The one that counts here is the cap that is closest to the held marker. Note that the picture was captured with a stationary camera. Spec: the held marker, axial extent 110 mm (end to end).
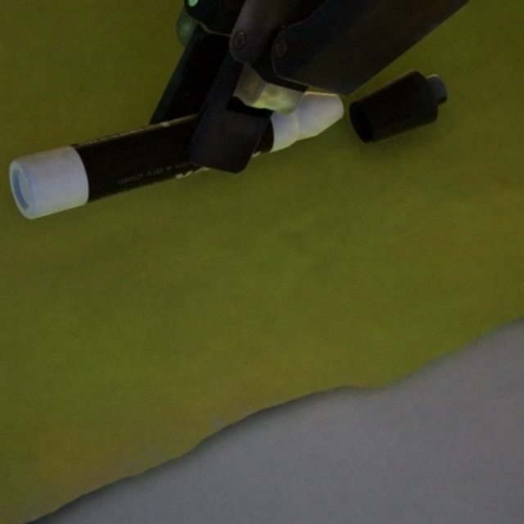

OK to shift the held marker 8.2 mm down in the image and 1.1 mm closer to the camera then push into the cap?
No. Tilt the held marker's tail end 8° down in the image and 8° farther from the camera, pivoting on its leading end. Then make that move, and push it straight in.
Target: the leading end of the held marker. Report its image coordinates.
(336, 106)
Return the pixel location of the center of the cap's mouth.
(361, 123)
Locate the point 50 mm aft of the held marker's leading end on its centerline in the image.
(200, 142)
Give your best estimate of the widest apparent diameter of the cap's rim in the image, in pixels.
45 px
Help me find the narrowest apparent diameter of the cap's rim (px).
17 px
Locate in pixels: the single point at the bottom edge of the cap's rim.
(371, 144)
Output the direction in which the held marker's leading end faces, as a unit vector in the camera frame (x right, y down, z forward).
[0.87, -0.26, 0.42]
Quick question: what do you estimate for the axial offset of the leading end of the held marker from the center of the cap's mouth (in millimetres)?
5.1 mm
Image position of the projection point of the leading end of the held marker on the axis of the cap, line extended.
(348, 129)
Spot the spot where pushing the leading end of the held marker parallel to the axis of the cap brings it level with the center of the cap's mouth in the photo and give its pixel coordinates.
(350, 100)
